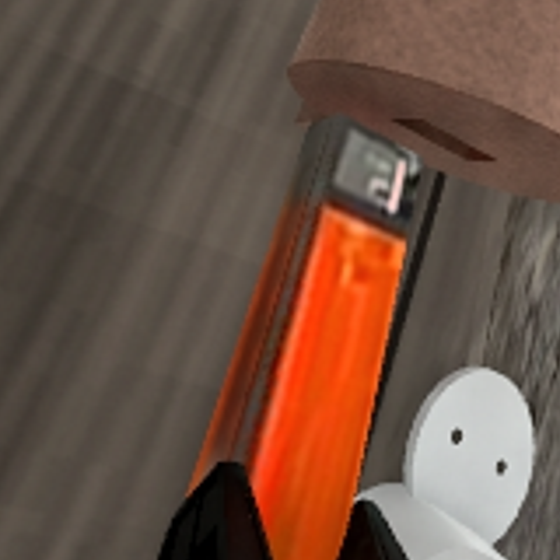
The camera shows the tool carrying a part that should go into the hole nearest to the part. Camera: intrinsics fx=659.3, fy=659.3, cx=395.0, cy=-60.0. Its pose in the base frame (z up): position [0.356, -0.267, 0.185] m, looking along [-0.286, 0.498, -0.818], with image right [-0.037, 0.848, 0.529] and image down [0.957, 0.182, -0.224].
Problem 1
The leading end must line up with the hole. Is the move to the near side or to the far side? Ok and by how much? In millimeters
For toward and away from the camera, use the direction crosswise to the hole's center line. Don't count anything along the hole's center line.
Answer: Unclear from this view: probably between 4.0 mm to the near side and 11.0 mm to the far side. A closer look or another angle would help.
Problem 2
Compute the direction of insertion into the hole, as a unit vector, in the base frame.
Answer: [-0.93, 0.36, 0.00]
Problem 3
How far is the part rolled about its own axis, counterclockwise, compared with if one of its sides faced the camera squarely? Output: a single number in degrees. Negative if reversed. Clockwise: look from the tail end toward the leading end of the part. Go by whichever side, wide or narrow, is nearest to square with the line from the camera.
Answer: -31
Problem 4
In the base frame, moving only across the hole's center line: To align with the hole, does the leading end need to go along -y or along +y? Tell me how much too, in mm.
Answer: 14.9 mm +y
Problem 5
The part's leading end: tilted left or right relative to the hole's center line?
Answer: Left
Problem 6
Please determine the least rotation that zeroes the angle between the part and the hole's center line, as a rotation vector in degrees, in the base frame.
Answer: [5, 12, 1]
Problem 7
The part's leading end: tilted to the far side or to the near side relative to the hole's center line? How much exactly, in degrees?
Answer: 12° to the far side
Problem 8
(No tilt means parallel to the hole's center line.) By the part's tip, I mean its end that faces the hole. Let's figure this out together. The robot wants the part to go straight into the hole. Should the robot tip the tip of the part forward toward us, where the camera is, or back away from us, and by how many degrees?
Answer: Forward toward us, 12 degrees.
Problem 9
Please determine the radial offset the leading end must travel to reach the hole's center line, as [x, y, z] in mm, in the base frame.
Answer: [5.8, 14.9, 4.2]
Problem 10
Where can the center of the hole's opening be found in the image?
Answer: [445, 140]
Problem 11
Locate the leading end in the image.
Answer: [366, 141]
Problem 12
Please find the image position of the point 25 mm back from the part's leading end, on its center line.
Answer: [332, 267]
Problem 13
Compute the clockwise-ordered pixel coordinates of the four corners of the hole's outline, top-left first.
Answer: [389, 119], [421, 118], [502, 162], [465, 160]
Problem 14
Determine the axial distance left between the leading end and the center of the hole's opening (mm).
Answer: 7.0
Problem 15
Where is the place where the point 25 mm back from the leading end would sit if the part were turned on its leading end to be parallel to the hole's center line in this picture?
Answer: [319, 266]
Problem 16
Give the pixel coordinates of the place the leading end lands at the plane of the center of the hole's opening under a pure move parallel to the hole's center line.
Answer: [378, 110]
